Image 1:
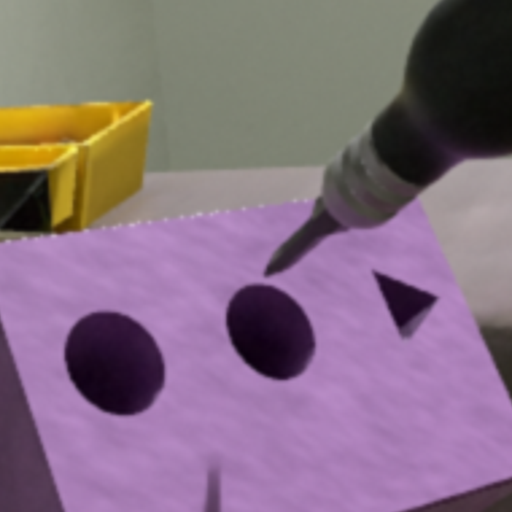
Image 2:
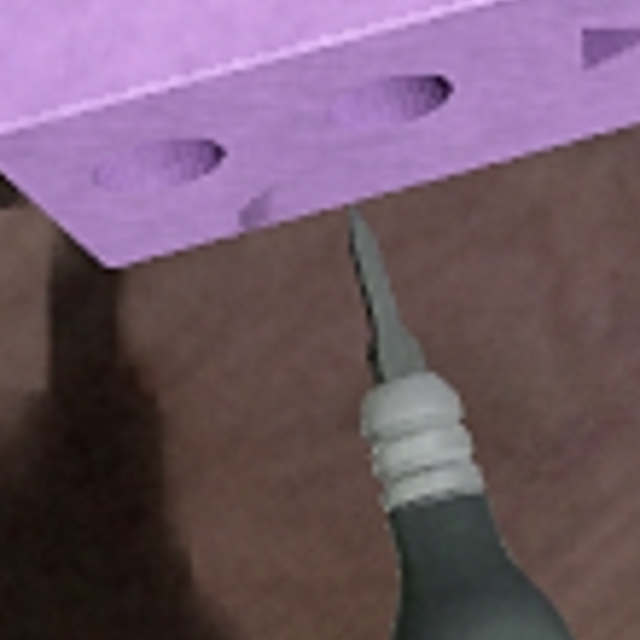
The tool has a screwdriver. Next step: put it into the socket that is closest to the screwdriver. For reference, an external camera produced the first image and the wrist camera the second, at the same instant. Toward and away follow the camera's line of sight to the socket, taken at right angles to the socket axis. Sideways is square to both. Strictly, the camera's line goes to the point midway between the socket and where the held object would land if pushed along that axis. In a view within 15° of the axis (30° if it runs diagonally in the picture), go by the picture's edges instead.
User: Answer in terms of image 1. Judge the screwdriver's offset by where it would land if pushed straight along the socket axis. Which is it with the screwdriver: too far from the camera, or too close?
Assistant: Too close to the camera, 3.5 mm.
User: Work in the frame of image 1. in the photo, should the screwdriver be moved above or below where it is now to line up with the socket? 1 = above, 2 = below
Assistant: 2
